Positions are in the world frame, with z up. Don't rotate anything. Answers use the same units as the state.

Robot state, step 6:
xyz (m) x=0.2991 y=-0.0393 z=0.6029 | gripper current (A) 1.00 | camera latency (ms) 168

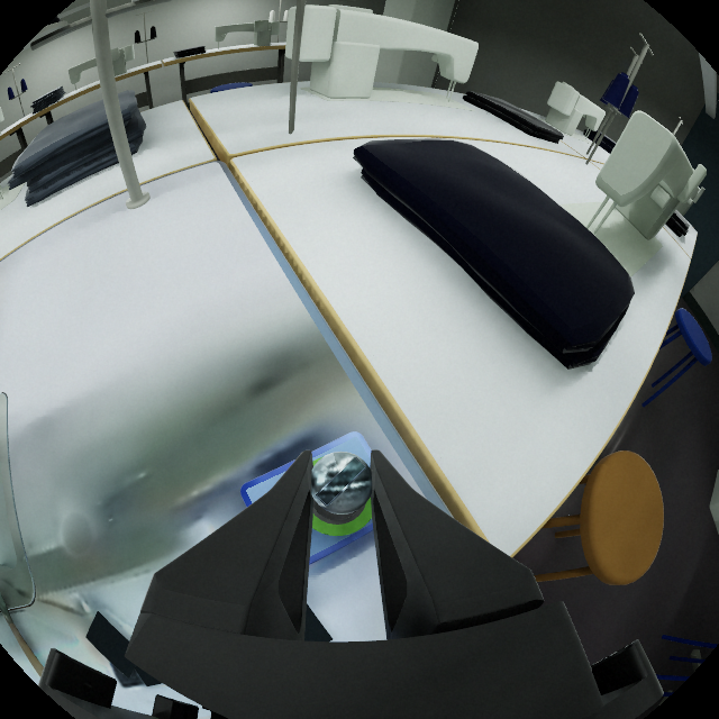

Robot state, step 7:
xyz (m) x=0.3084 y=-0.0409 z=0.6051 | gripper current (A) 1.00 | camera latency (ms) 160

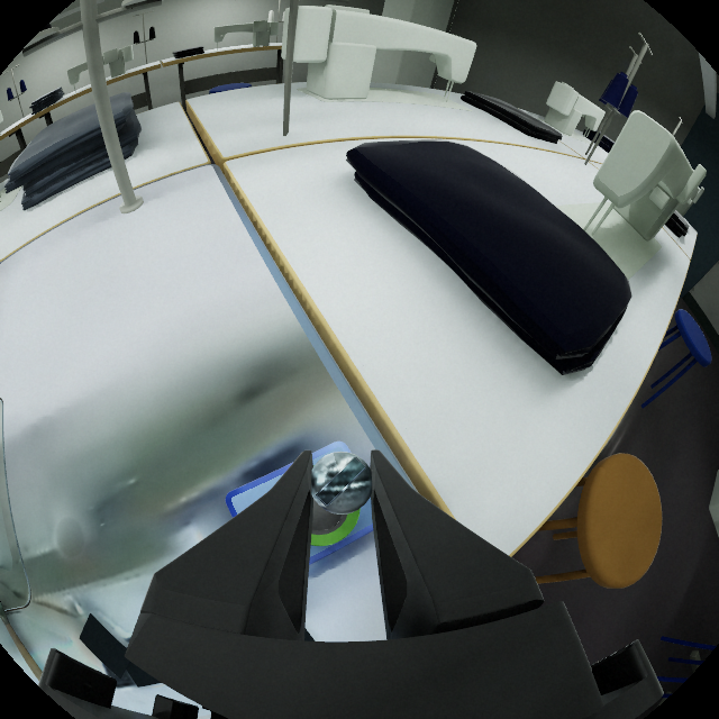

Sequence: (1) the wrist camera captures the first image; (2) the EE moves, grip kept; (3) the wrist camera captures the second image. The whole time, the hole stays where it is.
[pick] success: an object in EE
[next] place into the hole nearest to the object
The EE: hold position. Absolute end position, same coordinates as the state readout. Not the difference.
x=0.3084 y=-0.0409 z=0.6051
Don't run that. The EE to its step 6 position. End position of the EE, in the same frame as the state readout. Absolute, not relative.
x=0.2991 y=-0.0393 z=0.6029
